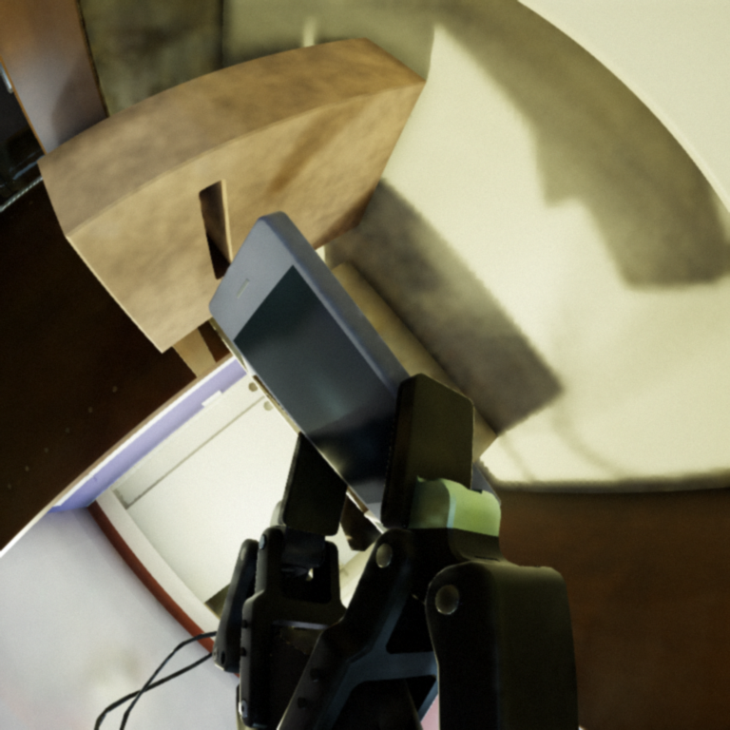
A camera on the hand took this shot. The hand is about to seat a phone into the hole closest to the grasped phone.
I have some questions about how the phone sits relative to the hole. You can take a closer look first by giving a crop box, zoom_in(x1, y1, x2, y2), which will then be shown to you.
zoom_in(50, 40, 480, 470)
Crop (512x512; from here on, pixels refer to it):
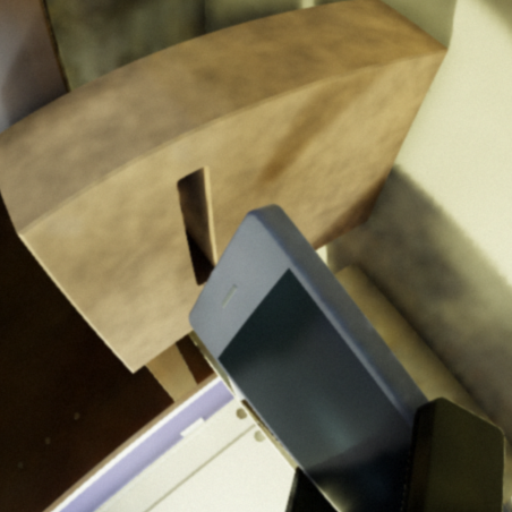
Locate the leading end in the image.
(221, 264)
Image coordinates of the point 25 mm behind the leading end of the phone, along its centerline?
(278, 340)
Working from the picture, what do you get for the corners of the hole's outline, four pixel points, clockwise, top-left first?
(175, 181), (208, 164), (218, 273), (197, 287)
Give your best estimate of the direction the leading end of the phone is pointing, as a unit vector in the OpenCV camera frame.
[-0.60, -0.79, -0.13]
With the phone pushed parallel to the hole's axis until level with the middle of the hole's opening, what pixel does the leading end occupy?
(197, 233)
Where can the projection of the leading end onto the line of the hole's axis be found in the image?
(224, 267)
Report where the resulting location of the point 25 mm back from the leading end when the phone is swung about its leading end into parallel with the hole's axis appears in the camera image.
(278, 337)
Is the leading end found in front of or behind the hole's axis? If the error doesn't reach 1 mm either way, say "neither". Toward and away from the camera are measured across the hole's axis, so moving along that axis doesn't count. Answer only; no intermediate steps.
In front
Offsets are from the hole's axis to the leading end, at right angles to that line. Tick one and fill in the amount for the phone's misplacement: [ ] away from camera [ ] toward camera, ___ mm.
Toward camera, 2.3 mm
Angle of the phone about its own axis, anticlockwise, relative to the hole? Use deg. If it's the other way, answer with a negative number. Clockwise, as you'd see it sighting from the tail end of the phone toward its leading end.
-22
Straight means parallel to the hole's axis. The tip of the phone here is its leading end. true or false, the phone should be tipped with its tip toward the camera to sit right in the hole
false
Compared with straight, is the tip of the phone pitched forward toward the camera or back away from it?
The tip is pitched forward toward the camera.
